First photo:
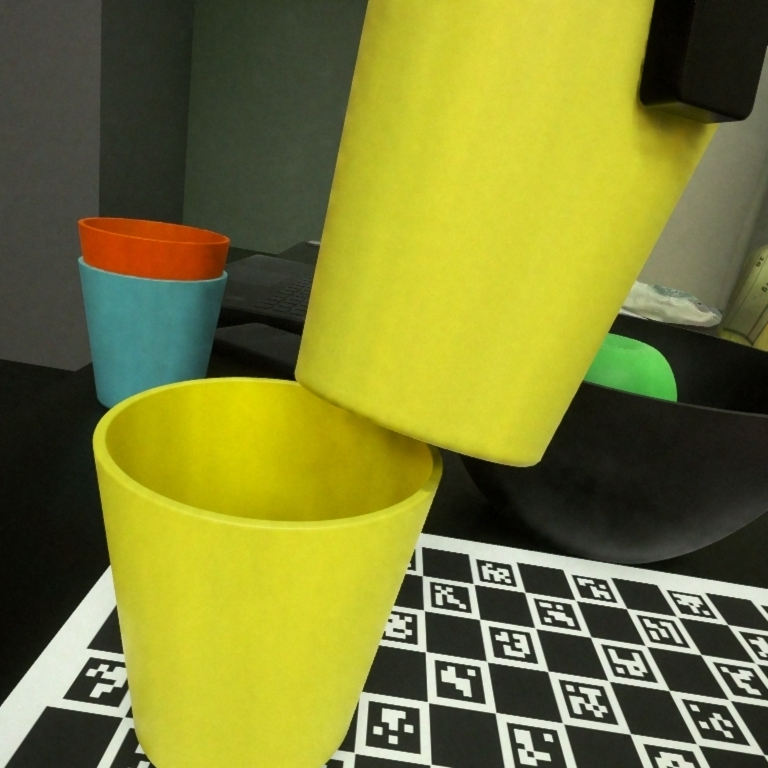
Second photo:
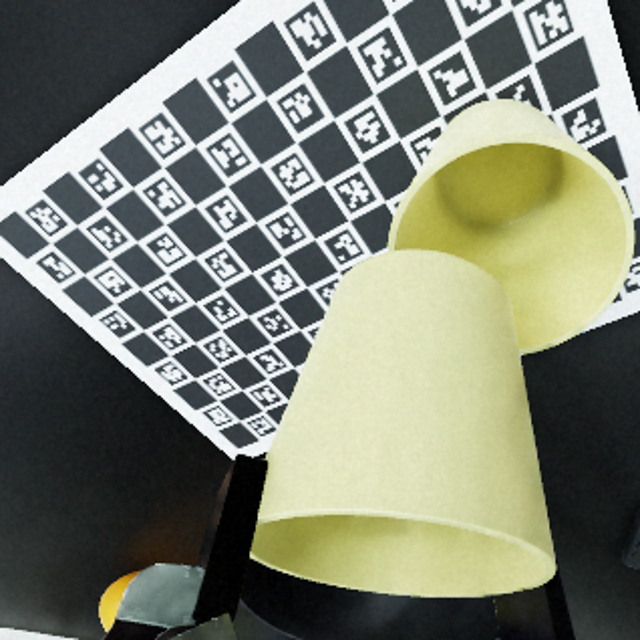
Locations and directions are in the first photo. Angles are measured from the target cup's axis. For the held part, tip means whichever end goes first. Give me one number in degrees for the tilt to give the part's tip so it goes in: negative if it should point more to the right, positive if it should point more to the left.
-10.2°
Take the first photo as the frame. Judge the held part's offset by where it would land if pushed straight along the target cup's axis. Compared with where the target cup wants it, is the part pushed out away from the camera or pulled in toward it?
Pulled in
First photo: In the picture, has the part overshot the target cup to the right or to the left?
It has overshot to the right.
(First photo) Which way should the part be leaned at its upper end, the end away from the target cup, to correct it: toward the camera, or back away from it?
Toward the camera
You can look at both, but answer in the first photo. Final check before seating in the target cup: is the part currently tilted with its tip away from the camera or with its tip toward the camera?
It is tilted with its tip 13.6° toward the camera.
